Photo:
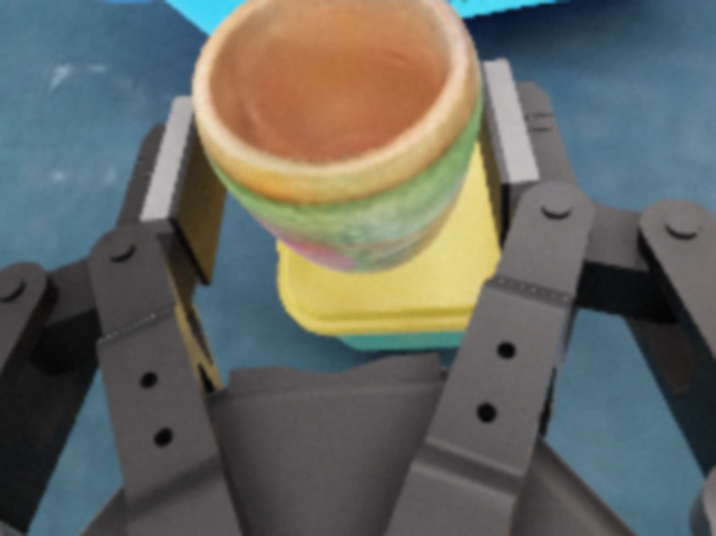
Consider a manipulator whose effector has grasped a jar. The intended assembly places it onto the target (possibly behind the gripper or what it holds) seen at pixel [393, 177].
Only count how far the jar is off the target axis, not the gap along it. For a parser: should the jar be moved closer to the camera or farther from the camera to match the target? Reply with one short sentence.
It should be moved farther from the camera.
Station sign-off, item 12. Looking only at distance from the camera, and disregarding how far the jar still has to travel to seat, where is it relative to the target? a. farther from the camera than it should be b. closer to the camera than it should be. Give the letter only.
b
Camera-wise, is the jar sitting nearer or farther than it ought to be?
nearer
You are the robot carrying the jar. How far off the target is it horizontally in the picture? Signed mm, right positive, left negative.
-9.1 mm
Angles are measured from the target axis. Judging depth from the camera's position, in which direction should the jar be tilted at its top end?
Toward the camera's position
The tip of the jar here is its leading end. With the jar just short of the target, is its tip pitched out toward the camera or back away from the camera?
Out toward the camera
